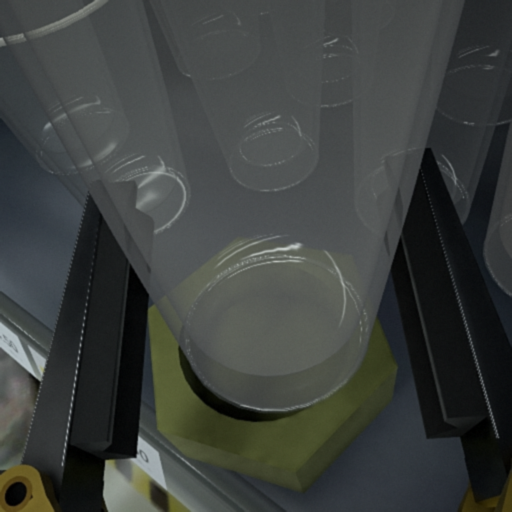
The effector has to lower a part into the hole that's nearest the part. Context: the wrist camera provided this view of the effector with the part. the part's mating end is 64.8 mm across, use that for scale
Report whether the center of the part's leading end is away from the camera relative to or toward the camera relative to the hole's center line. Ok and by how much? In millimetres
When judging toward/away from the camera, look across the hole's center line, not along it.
10 mm toward

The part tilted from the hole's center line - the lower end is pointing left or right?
left

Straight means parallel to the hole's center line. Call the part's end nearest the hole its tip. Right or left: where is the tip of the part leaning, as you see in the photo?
left

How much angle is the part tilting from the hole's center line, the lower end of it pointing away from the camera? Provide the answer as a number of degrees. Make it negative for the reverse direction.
-4

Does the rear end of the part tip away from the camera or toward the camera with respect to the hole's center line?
away

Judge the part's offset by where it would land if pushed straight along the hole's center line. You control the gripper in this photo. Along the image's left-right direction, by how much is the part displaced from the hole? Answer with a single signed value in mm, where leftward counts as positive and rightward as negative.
-6 mm

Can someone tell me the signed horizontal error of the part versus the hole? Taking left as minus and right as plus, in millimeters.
+6 mm

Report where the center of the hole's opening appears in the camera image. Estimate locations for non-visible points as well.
(262, 334)

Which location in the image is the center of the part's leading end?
(275, 327)

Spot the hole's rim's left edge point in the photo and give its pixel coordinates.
(179, 360)

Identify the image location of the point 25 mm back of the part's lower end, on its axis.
(270, 282)

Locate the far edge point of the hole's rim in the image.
(242, 267)

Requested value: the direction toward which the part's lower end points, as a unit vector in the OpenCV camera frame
[0.10, 0.65, 0.76]

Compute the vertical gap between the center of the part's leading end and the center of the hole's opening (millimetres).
21

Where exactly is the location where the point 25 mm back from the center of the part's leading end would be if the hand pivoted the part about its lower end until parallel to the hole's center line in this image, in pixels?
(265, 288)

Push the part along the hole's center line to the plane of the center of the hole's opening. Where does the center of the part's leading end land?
(282, 352)
